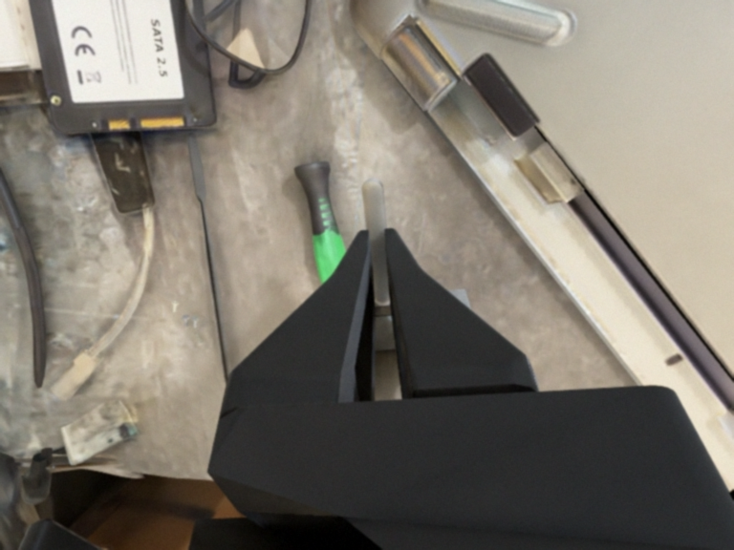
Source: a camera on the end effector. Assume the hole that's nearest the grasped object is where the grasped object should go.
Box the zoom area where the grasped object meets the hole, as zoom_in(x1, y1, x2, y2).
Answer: zoom_in(320, 210, 440, 330)
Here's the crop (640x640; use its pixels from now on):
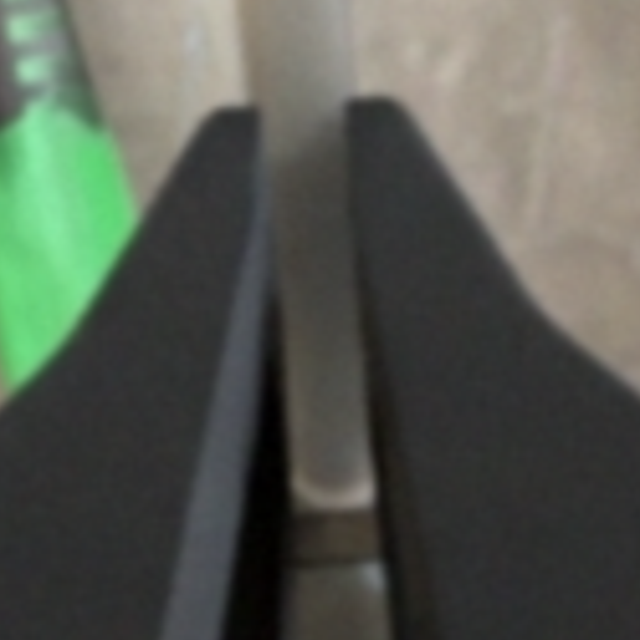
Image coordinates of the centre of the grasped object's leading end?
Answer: [340, 509]
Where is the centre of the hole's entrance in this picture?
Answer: [347, 536]
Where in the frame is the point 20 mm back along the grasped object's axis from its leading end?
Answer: [316, 253]
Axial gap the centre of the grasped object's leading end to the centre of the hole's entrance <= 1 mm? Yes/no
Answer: Yes
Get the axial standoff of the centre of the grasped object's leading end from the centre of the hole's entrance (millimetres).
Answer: 0
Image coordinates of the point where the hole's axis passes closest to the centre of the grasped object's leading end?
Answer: [346, 530]
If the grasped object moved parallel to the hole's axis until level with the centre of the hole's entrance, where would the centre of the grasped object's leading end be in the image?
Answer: [341, 515]
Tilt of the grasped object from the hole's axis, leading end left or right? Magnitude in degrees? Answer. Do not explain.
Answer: 1° left
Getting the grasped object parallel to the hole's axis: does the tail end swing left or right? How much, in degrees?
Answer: 1° left
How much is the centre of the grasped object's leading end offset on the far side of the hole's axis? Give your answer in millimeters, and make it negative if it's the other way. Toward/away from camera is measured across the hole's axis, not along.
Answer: +2
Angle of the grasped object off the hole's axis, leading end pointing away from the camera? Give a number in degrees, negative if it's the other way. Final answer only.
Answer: +1
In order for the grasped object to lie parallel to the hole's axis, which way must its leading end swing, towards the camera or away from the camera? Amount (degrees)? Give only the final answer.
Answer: 1° towards
